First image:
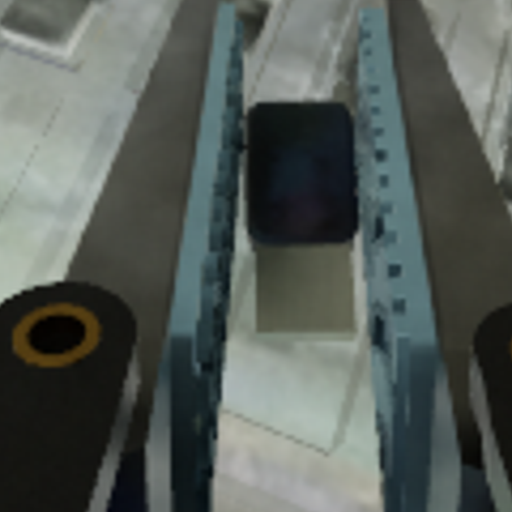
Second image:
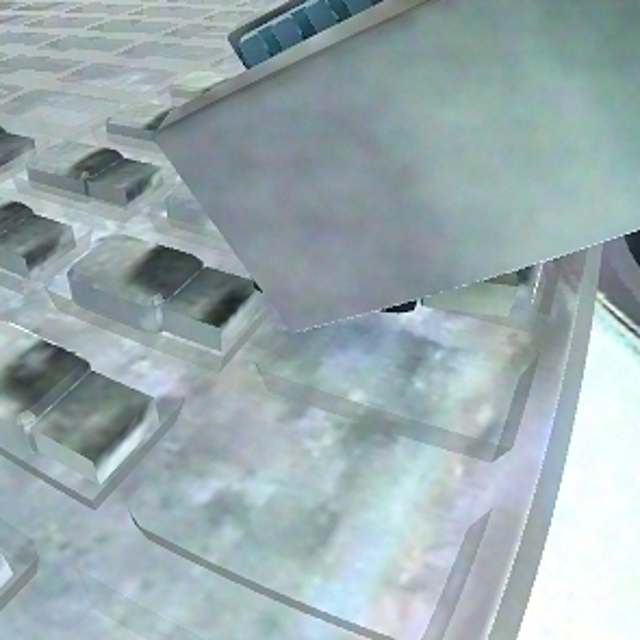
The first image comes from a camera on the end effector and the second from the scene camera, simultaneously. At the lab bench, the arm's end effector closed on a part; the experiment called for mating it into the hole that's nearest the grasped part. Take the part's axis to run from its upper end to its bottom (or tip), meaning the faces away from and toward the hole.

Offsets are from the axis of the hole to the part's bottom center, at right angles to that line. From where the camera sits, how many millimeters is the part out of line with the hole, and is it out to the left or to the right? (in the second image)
3.8 mm, to the left
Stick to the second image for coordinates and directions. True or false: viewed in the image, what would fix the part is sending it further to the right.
True
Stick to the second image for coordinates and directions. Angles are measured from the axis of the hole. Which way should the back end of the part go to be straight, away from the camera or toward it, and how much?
Away from the camera, 4 degrees.
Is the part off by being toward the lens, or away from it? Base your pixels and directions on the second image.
Toward the lens, 1.9 mm.
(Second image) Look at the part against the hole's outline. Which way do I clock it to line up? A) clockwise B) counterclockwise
A
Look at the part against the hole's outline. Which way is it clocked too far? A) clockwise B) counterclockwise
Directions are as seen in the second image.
B
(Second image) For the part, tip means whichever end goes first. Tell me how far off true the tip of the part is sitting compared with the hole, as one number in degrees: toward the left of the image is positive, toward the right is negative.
7°
